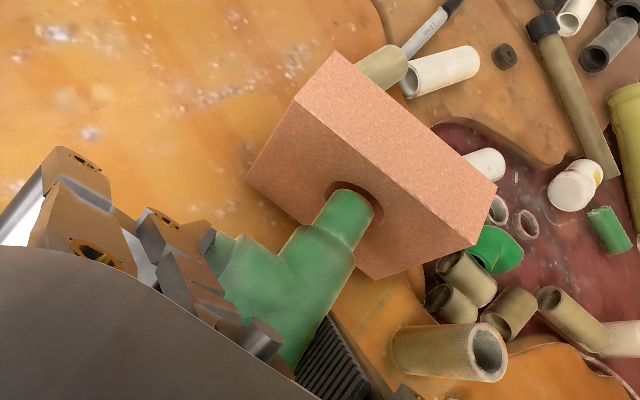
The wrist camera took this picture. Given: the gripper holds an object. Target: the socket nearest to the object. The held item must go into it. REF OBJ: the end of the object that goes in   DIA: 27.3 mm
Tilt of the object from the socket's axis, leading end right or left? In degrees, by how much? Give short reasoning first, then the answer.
Leading end at [353, 205]
50 mm back along its center line: [291, 302]
If it were straight, that would be at [292, 303]
The difference has a component of 1.6 px left
At about 2.76 px/mm, that's 1.6 / 2.76 = 0.6 mm
Its tail end leans asin(0.6 / 50) = 1° that way, so its leading end points right
=> right, 1°
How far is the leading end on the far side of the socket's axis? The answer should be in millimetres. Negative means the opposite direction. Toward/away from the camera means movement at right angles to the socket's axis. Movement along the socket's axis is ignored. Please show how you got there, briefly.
Leading end at [353, 205], socket at [353, 205]
Gap along the axis ≈ 3.1 mm
Pushed straight in, it lands at [356, 199]
Its miss has a component of 6.6 px to the near side
Scale that way ≈ 1.26 px/mm
Offset = 6.6 / 1.26 = 5.2 mm
=> -5.2
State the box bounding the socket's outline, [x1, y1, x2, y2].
[323, 181, 384, 228]
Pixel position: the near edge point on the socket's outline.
[363, 188]
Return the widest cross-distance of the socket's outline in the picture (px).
68 px
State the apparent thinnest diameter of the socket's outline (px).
37 px
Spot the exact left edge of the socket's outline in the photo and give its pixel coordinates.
[324, 187]
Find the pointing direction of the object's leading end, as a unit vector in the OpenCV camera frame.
[0.49, -0.70, 0.51]
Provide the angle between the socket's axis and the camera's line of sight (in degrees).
57°
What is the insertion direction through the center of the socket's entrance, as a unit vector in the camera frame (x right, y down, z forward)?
[0.48, -0.71, 0.51]
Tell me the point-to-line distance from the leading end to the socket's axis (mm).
5.2 mm
